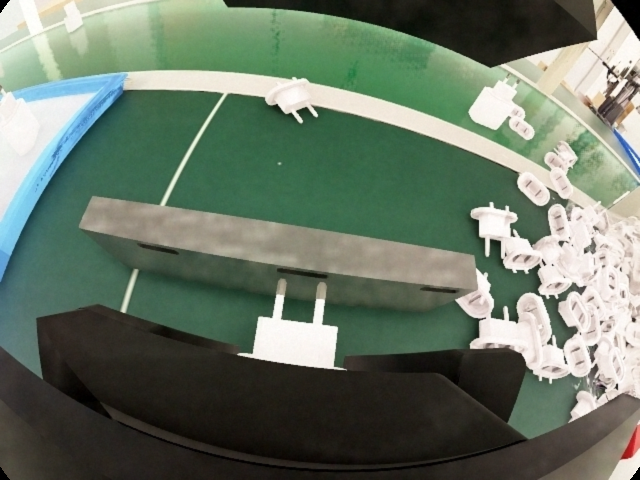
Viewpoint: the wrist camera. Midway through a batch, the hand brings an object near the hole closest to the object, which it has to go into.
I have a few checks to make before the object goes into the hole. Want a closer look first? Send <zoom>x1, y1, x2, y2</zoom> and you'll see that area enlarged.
<zoom>240, 250, 390, 400</zoom>
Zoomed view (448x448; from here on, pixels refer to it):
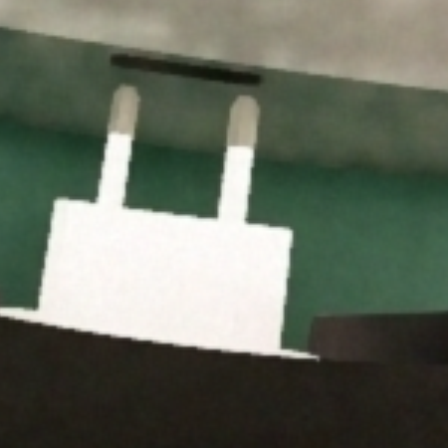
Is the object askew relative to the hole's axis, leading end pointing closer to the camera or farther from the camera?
closer
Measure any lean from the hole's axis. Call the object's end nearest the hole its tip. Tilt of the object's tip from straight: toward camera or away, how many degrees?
Toward, 6°
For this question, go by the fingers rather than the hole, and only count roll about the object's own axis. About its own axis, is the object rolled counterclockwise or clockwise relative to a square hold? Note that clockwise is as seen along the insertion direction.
counterclockwise
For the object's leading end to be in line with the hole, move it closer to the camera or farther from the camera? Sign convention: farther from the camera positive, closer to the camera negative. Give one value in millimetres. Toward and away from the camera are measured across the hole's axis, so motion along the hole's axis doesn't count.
0.1
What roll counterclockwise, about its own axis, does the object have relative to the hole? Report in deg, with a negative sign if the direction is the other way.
19
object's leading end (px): (186, 92)
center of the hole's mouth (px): (186, 70)
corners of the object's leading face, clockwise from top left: (112, 82), (255, 95), (260, 101), (121, 88)
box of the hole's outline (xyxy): [105, 54, 265, 85]
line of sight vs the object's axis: 79°
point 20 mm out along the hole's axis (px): (169, 207)
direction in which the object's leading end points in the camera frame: [0.12, -0.93, 0.34]
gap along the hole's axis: 3.3 mm
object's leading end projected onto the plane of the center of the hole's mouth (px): (188, 70)
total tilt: 6°
